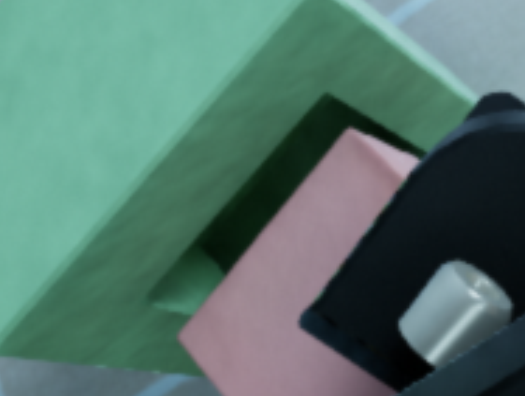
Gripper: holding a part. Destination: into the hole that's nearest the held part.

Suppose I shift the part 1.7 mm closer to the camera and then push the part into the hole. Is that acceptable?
Not yet. That move goes the wrong way. Twist the part 2.9° clockwise, as seen from its back end. Shift the part 1.7 mm farther from the camera. Then guide it straight in.
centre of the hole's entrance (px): (296, 221)
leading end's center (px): (326, 248)
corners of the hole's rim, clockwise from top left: (325, 91), (428, 153), (272, 329), (137, 304)
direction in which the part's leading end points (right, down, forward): [-0.67, -0.59, 0.46]
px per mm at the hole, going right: 7.4
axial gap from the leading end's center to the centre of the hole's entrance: 6.8 mm
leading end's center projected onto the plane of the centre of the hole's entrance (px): (295, 215)
